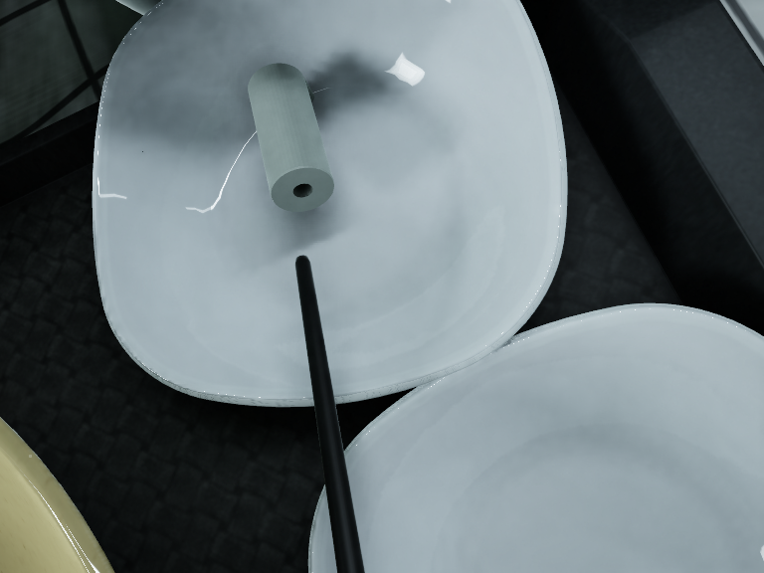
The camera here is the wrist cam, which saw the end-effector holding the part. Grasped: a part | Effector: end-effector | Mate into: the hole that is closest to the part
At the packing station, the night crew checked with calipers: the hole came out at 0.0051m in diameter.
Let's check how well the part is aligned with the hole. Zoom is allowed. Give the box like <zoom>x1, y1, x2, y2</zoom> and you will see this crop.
<zoom>180, 150, 380, 350</zoom>
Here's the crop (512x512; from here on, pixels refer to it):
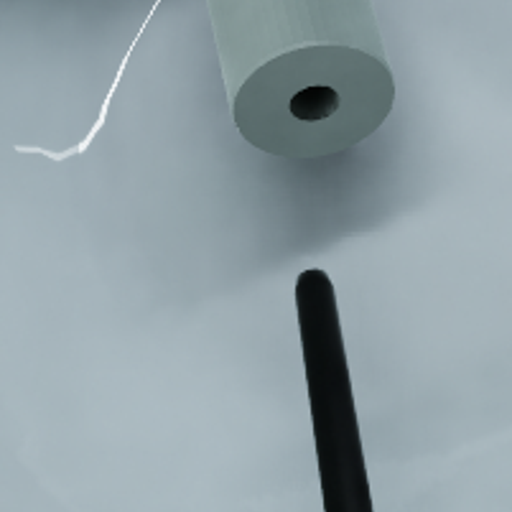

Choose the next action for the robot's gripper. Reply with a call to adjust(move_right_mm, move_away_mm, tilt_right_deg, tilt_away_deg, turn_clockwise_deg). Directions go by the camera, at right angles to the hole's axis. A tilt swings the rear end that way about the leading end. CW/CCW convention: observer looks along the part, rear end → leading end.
adjust(4.1, 0.3, 4, -3, 0)
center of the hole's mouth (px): (314, 103)
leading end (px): (311, 273)
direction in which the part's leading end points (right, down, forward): [-0.19, -0.85, 0.50]

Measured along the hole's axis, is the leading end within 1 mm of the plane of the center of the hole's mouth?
no
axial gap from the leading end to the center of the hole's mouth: 20.7 mm
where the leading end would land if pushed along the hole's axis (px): (273, 110)
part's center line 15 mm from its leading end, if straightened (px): (342, 406)
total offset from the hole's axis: 4.2 mm
